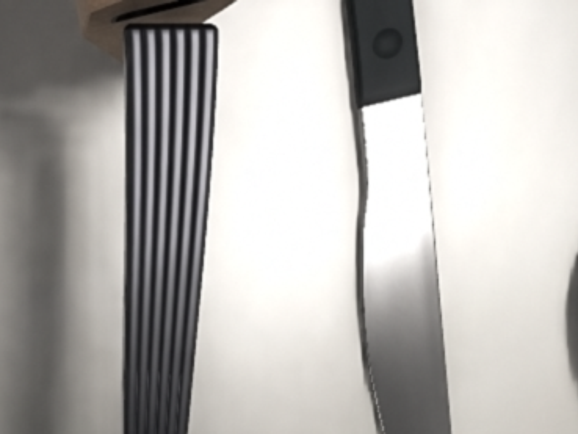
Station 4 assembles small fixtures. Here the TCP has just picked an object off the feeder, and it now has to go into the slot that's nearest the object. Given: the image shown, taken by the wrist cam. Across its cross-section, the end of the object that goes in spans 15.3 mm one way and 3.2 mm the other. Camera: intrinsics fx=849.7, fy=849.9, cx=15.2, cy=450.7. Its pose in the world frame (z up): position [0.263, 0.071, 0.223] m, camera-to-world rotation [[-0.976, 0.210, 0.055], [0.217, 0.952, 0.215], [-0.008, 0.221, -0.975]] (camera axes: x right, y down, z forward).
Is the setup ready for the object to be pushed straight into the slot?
No. Swing the object's rear end 13° to the right, pivoting on its leading end. Then slide it straight in.
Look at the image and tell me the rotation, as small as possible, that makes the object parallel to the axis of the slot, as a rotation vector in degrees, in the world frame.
[2, 0, 12]
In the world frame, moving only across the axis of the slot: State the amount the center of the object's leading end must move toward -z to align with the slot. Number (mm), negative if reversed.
0
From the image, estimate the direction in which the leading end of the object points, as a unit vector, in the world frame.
[-0.22, -0.98, 0.04]
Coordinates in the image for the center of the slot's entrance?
[167, 6]
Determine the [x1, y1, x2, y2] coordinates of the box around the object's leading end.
[124, 20, 218, 25]
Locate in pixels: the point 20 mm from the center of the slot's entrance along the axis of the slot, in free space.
[189, 134]
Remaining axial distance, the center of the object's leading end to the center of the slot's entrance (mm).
3 mm
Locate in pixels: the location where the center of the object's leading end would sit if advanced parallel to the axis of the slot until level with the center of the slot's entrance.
[168, 5]
